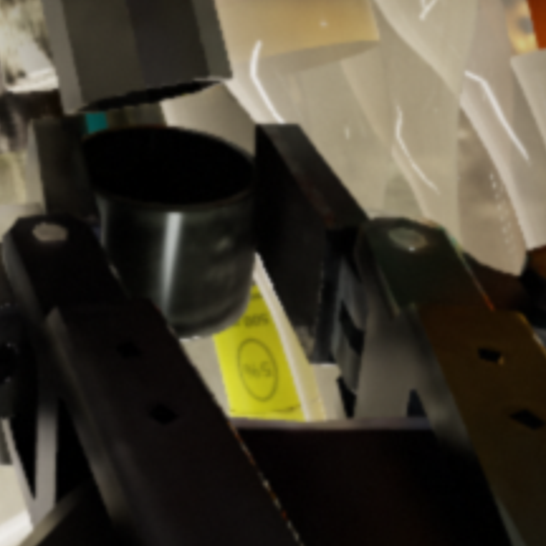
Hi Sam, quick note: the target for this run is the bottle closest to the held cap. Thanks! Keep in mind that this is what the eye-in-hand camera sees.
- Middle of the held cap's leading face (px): [162, 161]
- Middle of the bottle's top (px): [147, 96]
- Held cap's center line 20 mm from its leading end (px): [155, 268]
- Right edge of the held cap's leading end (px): [265, 165]
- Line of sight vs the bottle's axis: 85°
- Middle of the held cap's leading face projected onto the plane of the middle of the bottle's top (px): [147, 98]

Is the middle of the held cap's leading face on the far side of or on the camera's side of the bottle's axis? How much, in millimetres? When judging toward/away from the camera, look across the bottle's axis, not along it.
Can't tell exactly from this view: somewhere between 12.0 mm to the camera's side and 6.0 mm to the far side. A closer look or another angle would help.

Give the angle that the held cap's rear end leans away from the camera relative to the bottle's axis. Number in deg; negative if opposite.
28

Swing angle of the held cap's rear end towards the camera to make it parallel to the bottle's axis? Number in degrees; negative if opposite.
28
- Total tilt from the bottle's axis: 31°
